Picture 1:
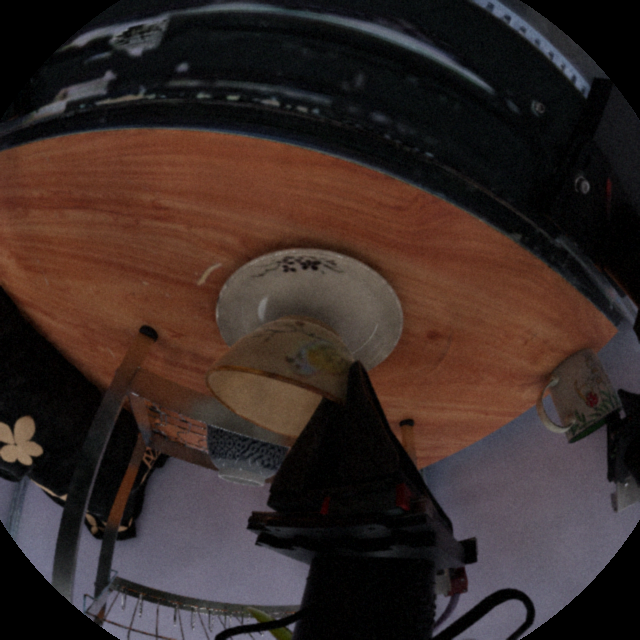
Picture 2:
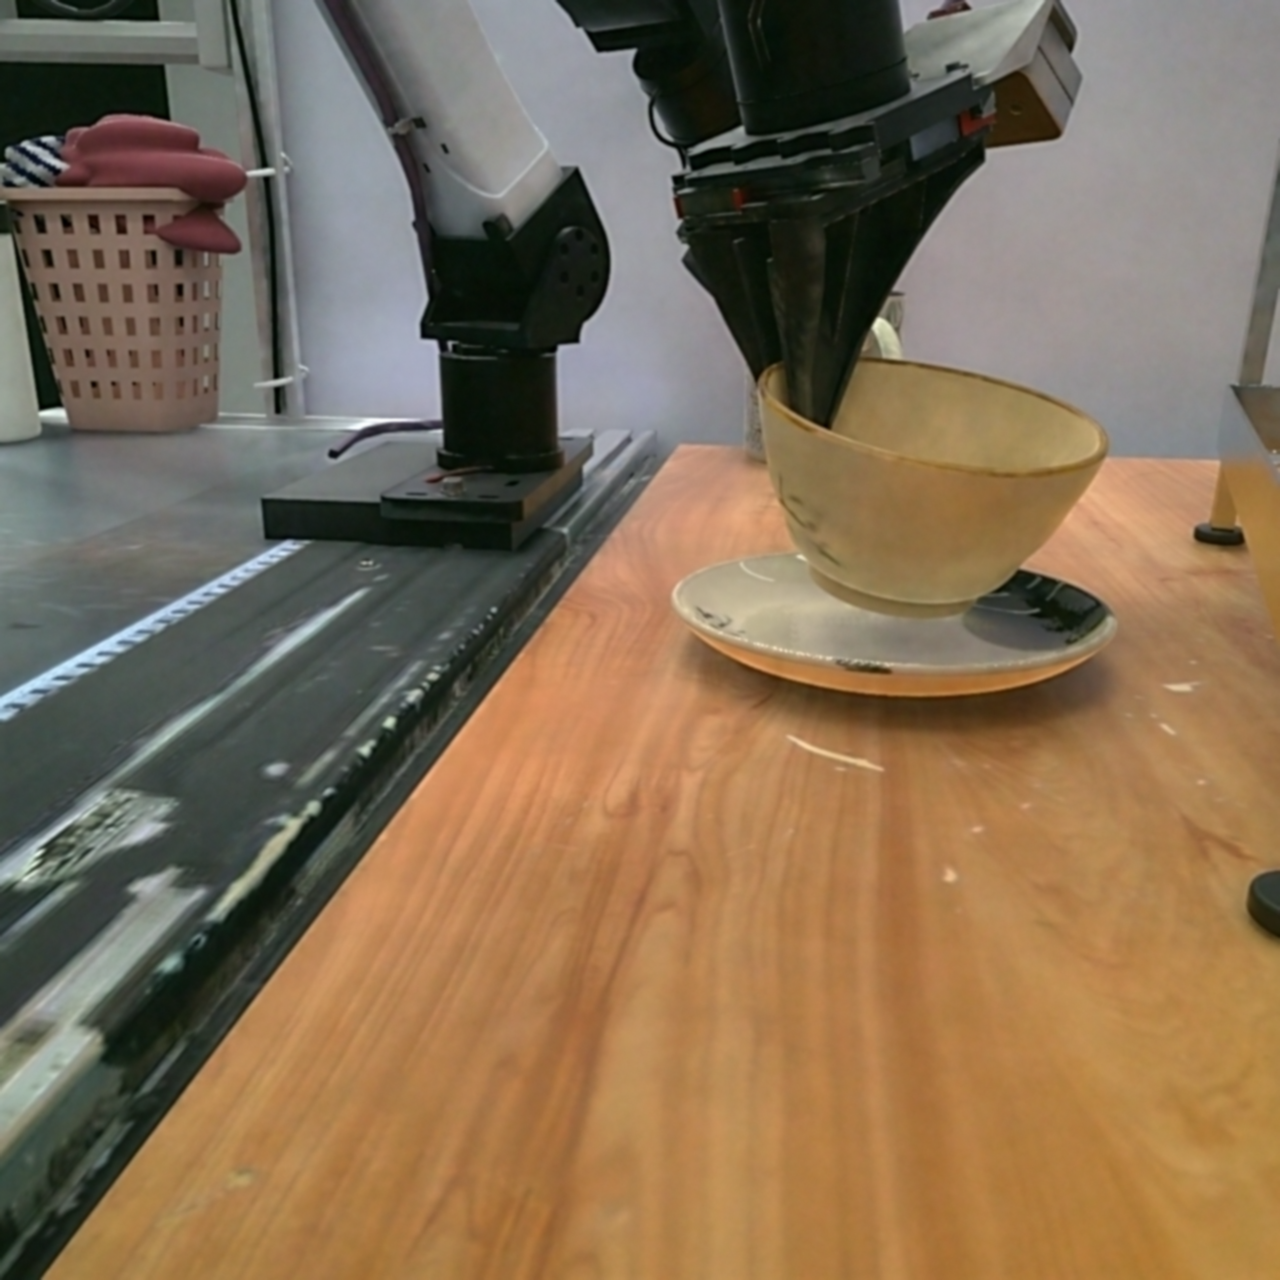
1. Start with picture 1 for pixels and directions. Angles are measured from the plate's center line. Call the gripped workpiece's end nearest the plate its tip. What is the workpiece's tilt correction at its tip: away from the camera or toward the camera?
The tip needs 5.1° away from the camera.

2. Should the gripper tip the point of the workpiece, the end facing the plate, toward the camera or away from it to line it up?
Away from it

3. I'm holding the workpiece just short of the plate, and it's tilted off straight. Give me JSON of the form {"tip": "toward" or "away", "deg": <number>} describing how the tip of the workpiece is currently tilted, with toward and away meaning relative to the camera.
{"tip": "toward", "deg": 5.1}

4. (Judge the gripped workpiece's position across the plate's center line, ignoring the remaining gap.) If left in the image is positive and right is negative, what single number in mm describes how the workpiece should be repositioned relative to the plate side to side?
-2 mm

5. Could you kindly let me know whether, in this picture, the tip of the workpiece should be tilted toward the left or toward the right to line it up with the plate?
The tip should be tilted toward the left.
